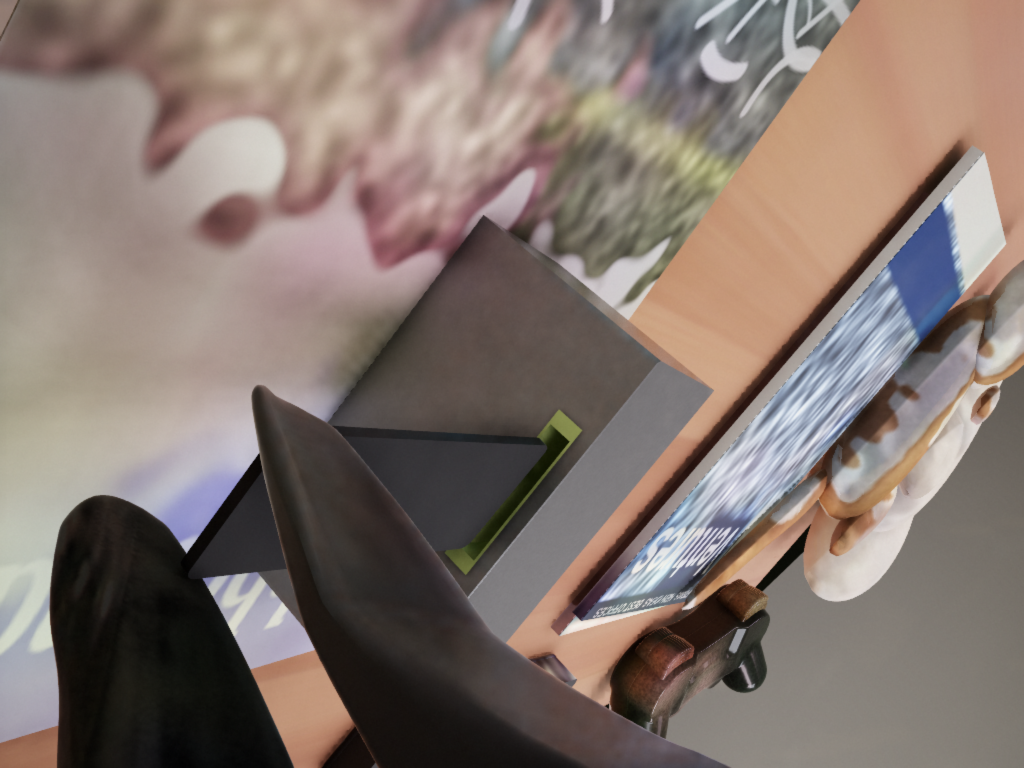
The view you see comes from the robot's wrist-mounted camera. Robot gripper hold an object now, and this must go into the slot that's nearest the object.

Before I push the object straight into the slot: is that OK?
No. Tilt the object's back end 4 degrees up in the image and 6 degrees toward the camera, pivoting on its leading end. Turn it 3 degrees counterclockwise, as seen from its back end. Then push it straight in.
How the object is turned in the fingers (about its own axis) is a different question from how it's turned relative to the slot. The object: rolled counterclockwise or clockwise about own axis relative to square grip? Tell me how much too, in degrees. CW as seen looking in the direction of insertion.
Counterclockwise, 1 degree
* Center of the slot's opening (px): (511, 492)
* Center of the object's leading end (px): (505, 493)
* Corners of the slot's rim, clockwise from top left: (550, 424), (569, 441), (473, 560), (456, 542)
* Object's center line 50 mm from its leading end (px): (320, 500)
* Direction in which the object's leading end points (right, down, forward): [0.51, 0.07, 0.86]
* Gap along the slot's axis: 2.7 mm
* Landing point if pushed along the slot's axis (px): (511, 494)
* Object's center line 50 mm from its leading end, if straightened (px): (352, 478)
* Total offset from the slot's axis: 0.3 mm
